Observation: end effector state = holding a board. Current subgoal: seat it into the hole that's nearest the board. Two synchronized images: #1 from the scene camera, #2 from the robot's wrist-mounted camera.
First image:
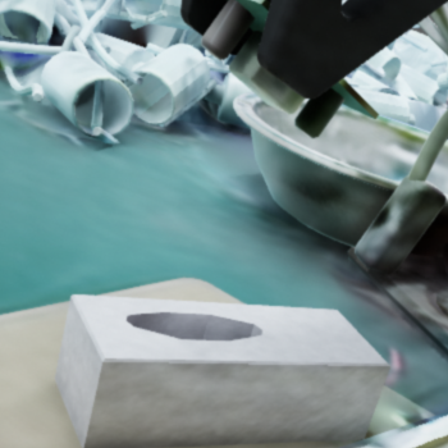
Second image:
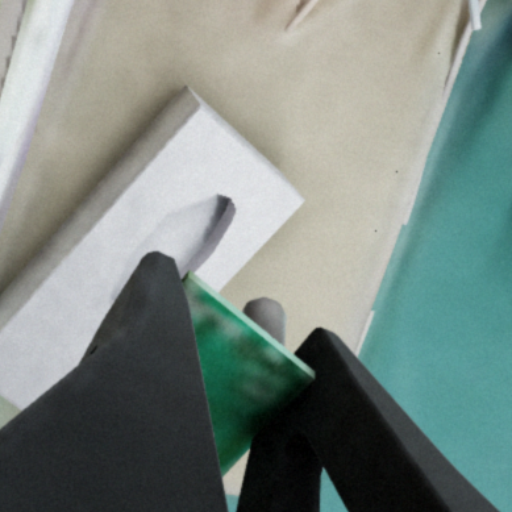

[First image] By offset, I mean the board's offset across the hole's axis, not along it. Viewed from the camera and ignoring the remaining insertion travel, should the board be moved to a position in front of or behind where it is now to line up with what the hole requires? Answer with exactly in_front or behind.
behind
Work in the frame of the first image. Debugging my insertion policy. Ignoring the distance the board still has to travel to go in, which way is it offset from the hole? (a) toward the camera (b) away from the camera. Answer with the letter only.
a
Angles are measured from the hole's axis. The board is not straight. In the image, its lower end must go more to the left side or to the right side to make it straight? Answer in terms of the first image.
right
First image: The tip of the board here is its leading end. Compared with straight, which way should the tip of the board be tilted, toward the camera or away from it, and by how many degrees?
Away from the camera, 20°
